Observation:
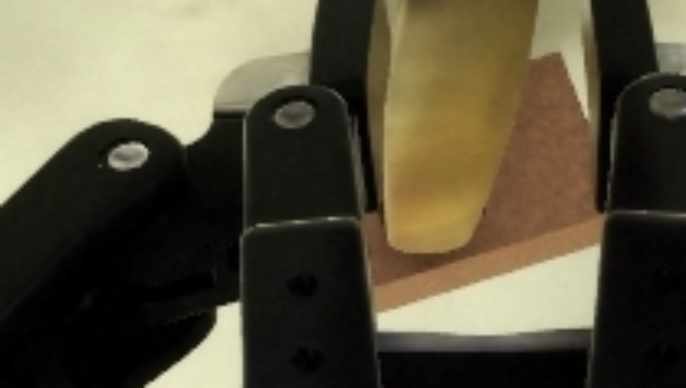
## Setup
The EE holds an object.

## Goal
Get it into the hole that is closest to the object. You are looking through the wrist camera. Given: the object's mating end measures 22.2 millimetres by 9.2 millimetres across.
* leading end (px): [427, 235]
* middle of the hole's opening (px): [431, 210]
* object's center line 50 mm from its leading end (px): [438, 179]
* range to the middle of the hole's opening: 34.8 cm
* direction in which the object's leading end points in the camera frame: [-0.03, 0.34, 0.94]
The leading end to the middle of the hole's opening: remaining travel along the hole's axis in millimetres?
Unclear at this size: probably 0 to 26 mm. A closer look would help.
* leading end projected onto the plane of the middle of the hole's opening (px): [427, 237]
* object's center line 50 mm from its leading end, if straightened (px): [435, 175]
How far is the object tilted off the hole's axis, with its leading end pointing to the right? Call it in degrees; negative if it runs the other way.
-1
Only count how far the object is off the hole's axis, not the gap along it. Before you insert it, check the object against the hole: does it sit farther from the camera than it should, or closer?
Closer
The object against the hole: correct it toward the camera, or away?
away
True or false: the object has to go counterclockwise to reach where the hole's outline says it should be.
True.
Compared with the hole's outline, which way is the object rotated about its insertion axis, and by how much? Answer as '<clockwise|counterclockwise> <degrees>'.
clockwise 15
